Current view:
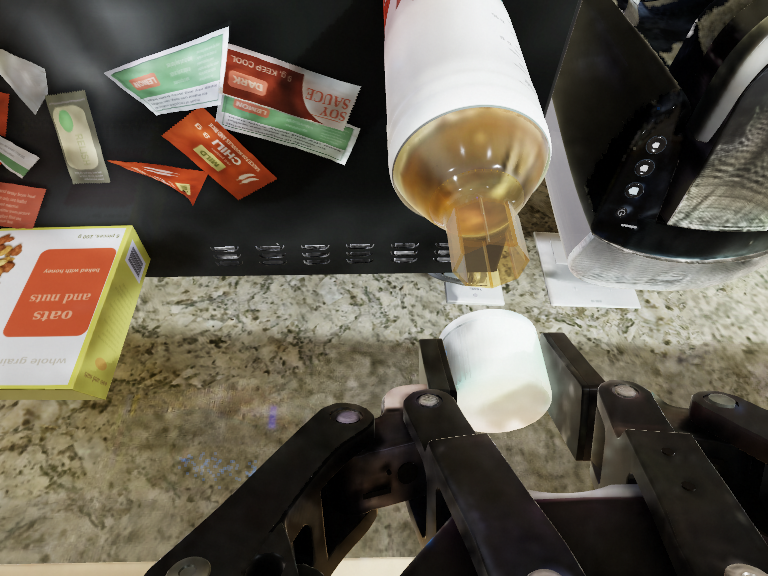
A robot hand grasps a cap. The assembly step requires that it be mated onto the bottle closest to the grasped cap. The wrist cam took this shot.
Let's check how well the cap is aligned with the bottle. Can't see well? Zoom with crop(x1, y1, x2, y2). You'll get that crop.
crop(340, 200, 600, 460)
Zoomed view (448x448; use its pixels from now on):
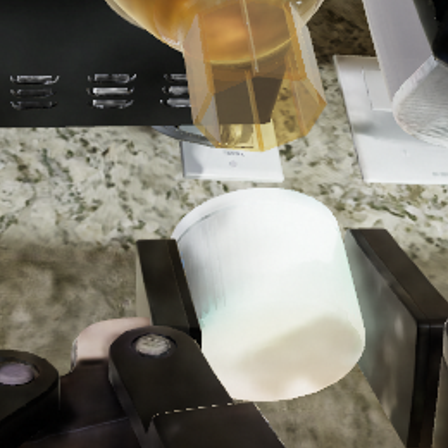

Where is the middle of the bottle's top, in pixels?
(259, 114)

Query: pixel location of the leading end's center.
(253, 244)

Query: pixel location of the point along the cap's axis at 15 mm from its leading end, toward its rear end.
(262, 309)

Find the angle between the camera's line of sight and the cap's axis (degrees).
50

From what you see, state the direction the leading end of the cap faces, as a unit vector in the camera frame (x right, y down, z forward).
[0.03, -0.69, 0.73]

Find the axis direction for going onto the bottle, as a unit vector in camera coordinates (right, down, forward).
[-0.04, -0.80, 0.60]

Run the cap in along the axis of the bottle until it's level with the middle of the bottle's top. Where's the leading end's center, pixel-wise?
(232, 125)

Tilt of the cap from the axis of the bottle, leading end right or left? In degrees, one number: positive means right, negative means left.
1

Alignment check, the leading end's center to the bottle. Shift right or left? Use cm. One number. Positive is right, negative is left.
0.58

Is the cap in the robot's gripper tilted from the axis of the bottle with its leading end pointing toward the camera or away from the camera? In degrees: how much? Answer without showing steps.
11° away

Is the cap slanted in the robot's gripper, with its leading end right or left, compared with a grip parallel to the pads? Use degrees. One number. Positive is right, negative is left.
3

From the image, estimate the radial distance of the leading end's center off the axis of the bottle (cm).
0.61
